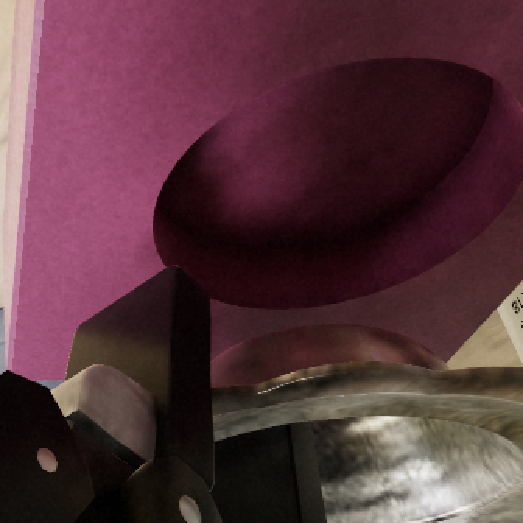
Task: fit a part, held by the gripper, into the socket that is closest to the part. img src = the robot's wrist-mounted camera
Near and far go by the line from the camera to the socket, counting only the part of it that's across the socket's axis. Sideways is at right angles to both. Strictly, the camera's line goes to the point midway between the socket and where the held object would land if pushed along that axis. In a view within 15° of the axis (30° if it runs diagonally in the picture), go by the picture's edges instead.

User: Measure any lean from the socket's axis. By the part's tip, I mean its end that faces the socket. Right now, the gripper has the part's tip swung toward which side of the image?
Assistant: Right
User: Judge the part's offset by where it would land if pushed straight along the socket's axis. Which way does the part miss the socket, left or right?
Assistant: left
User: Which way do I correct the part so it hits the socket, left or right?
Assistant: right
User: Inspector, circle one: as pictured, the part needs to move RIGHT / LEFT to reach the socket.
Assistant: Right
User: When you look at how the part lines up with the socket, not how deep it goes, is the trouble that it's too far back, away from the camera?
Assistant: Yes
